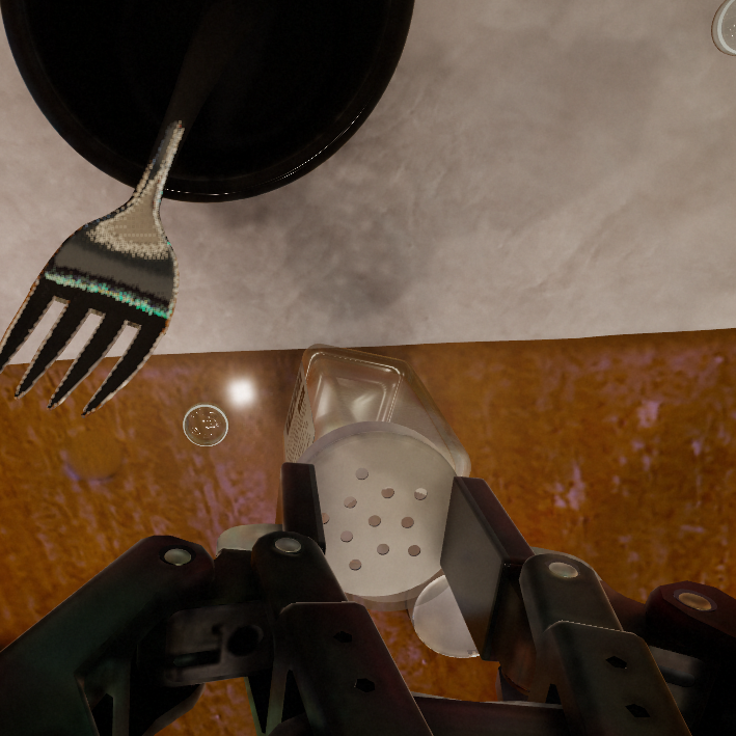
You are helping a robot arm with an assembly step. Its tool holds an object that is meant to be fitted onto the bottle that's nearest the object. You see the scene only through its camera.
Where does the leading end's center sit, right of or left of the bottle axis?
left
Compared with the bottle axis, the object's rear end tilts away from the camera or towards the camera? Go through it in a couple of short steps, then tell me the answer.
If it were straight, the object would be seen about 29° from end-on
It's seen about 24° from end-on
Its rear end leans 29 - 24 = 5° towards the camera, so its leading end points away from the camera
Answer: towards
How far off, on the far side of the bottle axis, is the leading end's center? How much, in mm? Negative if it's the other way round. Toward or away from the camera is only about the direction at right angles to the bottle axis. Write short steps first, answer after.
Leading end at (370, 502), bottle at (390, 547)
Gap along the axis ≈ 3.0 mm
Pushed straight on, it lands at (368, 496)
Its miss has a component of 54.6 px towards the camera
Scale that way ≈ 3.62 px/mm
Offset = 54.6 / 3.62 = 15.1 mm
Answer: -15.1
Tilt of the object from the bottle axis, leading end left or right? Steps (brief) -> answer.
Leading end at (370, 502)
10 mm back along its center line: (376, 520)
If it were straight, that would be at (376, 523)
The difference has a component of 1.5 px right
At about 4.53 px/mm, that's 1.5 / 4.53 = 0.3 mm
Its rear end leans asin(0.3 / 10) = 2° that way, so its leading end points left
Answer: left
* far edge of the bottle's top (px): (408, 609)
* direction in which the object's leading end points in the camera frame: [0.05, -0.27, 0.96]
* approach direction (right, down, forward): [0.05, -0.35, 0.93]
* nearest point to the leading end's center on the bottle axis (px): (392, 553)
